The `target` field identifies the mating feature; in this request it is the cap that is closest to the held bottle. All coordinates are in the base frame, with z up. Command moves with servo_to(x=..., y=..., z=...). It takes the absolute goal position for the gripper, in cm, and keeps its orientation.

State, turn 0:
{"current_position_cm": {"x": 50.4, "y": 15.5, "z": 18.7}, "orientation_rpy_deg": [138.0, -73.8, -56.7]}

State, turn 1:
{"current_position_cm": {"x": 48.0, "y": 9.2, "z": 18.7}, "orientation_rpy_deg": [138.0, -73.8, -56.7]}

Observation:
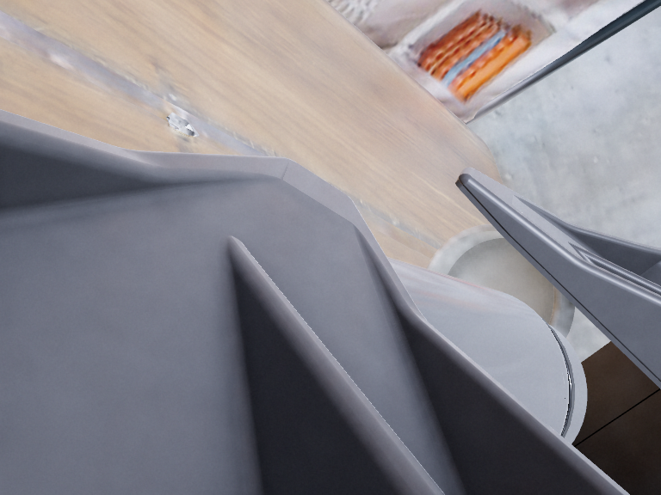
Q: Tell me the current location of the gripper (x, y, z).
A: {"x": 48.0, "y": 9.2, "z": 18.7}
